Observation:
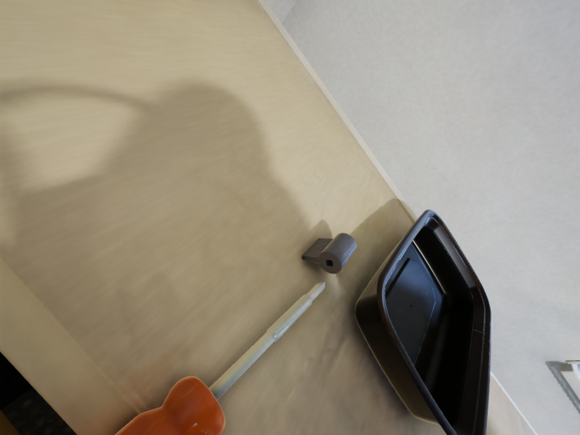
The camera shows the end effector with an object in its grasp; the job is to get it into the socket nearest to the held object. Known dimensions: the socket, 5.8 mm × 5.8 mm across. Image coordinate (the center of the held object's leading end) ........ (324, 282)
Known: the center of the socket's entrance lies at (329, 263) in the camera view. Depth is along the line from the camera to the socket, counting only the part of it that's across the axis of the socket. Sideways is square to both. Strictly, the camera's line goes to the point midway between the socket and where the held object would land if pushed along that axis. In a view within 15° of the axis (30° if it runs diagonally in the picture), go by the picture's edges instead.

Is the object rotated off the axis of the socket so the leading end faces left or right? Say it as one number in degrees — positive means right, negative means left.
6

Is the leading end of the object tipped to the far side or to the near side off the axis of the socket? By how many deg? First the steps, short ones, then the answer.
If it were straight, the object would be seen about 48° from end-on
It's seen about 47° from end-on
Its tail end leans 48 - 47 = 1° to the near side, so its leading end points to the far side
So: 1° to the far side

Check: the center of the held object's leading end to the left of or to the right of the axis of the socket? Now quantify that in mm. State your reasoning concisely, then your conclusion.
Leading end at (324, 282), socket at (329, 263)
Gap along the axis ≈ 18.3 mm
Pushed straight in, it lands at (335, 268)
Its miss has a component of 7.7 px right
Scale that way ≈ 1.34 px/mm
Offset = 7.7 / 1.34 = 5.7 mm
So: 5.7 mm right
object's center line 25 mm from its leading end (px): (304, 302)
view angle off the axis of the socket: 44°
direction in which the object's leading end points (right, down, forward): [0.62, -0.35, 0.71]
